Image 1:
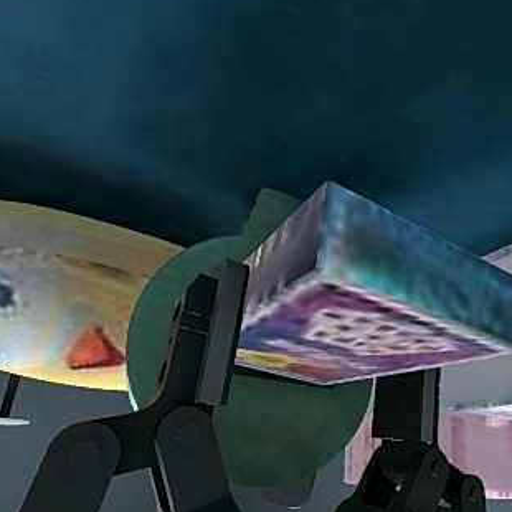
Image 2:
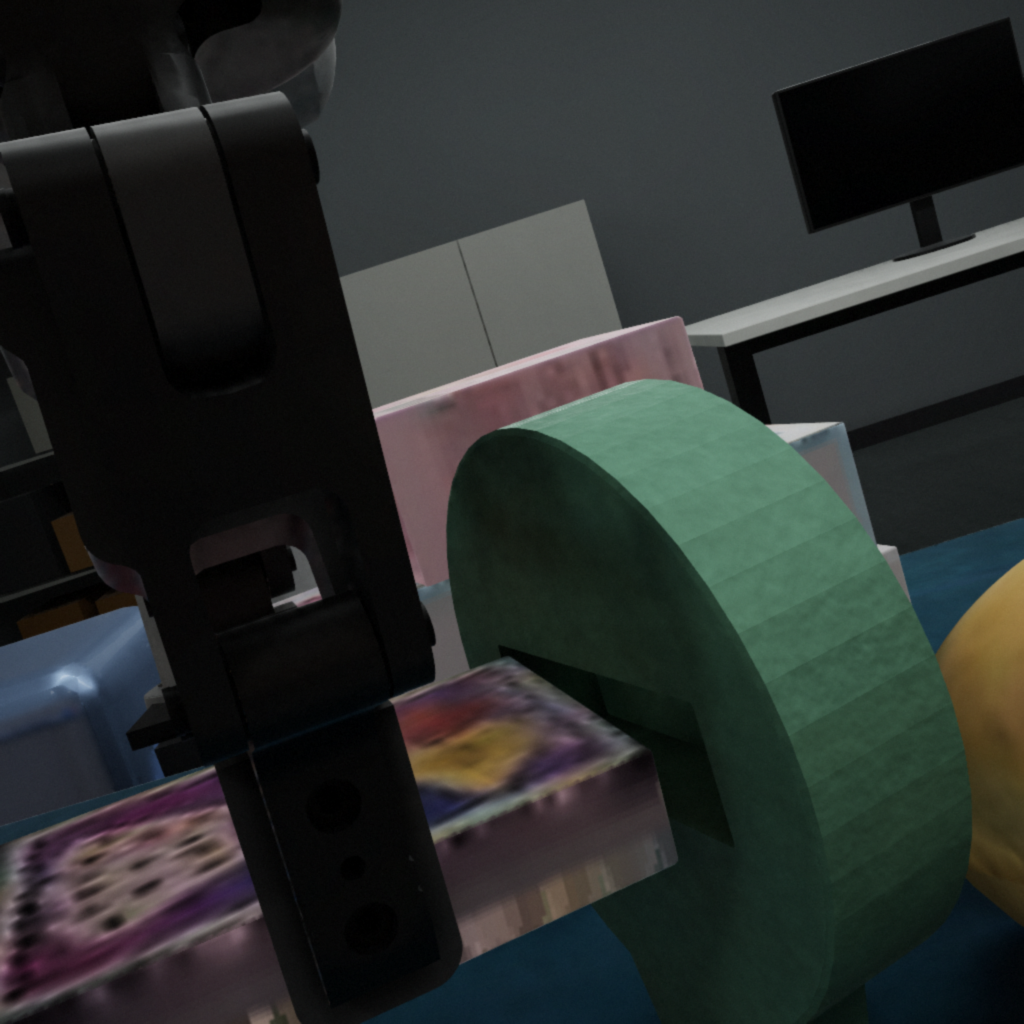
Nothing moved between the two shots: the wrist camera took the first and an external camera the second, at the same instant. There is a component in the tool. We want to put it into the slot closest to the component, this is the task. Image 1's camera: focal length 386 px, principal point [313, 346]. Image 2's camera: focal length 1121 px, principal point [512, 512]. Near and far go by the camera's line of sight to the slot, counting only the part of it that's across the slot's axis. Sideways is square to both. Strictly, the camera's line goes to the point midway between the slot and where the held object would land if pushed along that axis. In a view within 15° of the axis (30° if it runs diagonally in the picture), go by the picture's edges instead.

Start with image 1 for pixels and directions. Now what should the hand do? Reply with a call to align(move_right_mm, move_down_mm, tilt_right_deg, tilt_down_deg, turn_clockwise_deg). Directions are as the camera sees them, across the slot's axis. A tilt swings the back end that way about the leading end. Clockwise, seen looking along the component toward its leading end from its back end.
align(2.5, -0.3, -6, -3, -3)
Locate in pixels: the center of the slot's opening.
[267, 351]
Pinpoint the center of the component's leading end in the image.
[264, 350]
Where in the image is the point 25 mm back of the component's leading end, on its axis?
[293, 338]
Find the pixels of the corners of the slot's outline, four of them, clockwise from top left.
[191, 309], [337, 340], [334, 389], [182, 366]
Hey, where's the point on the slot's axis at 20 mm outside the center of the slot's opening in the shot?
[284, 340]
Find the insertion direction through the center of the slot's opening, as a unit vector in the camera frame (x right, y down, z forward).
[-0.43, 0.23, 0.87]
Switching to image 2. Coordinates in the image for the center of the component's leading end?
[586, 741]
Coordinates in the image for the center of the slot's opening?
[598, 731]
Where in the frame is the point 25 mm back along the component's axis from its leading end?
[449, 797]
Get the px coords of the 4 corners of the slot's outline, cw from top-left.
[496, 644], [691, 702], [736, 849], [532, 752]
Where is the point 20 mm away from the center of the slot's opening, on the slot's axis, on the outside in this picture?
[499, 782]
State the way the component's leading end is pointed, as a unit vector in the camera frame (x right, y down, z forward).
[0.90, -0.30, 0.31]
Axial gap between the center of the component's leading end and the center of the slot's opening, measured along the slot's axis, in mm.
4 mm
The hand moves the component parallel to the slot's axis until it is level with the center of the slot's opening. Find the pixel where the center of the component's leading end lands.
[605, 731]
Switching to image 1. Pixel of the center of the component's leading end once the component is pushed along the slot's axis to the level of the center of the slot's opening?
[261, 352]
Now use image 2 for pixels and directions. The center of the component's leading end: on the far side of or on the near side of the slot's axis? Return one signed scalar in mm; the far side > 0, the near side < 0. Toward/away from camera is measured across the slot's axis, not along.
-3
